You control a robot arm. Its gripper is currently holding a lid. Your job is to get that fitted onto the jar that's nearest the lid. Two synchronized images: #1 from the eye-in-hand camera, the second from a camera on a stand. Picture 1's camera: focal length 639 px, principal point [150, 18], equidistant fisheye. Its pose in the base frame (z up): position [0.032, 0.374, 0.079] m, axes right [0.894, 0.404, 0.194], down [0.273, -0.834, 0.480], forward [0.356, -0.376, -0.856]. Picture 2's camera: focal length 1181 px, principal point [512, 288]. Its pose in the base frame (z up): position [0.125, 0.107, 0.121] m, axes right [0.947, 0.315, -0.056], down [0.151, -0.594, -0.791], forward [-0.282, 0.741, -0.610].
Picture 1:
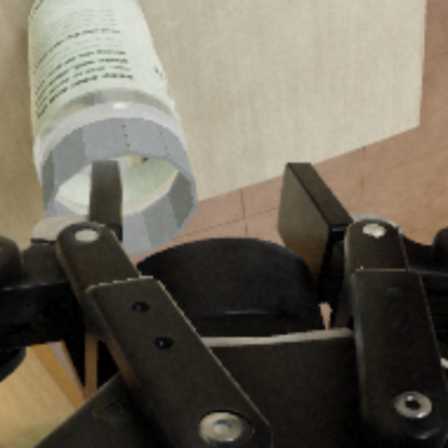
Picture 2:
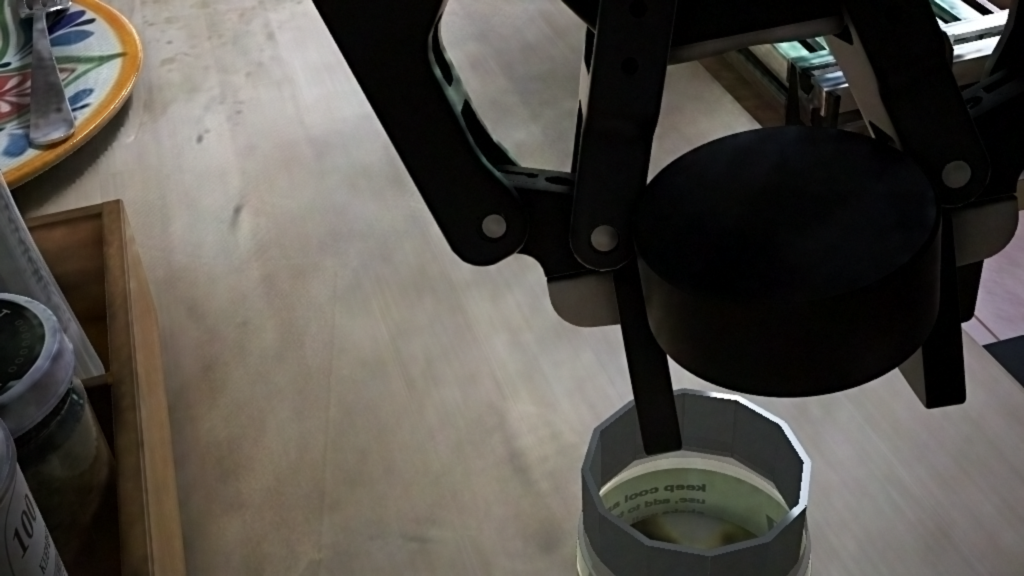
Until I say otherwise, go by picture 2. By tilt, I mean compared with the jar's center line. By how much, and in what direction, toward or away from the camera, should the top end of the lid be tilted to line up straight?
4° away from the camera

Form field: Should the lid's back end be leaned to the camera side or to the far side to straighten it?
The back end should be leaned 4° to the far side.

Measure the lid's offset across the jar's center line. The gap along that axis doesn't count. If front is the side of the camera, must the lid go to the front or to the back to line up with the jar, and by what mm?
To the front, 6.7 mm.

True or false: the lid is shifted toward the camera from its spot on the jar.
False

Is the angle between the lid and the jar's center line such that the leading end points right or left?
Right

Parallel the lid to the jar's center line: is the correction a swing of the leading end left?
Yes

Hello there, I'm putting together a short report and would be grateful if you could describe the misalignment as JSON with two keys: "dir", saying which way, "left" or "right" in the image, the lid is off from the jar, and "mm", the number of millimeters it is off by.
{"dir": "right", "mm": 13.8}

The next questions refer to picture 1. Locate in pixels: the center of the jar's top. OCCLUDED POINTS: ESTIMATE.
[123, 209]

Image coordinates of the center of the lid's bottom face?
[211, 300]

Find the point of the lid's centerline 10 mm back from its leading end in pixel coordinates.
[216, 335]

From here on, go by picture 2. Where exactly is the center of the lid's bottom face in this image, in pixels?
[788, 297]

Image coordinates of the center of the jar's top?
[696, 465]

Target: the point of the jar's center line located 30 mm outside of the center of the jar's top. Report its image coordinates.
[703, 344]

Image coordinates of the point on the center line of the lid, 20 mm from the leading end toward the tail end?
[782, 205]

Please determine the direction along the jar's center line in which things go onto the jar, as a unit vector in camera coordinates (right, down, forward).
[0.06, 0.79, 0.61]

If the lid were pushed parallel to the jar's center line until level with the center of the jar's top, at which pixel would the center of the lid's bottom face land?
[772, 447]

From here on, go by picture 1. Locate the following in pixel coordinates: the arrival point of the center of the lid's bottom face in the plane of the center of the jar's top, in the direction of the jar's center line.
[177, 196]
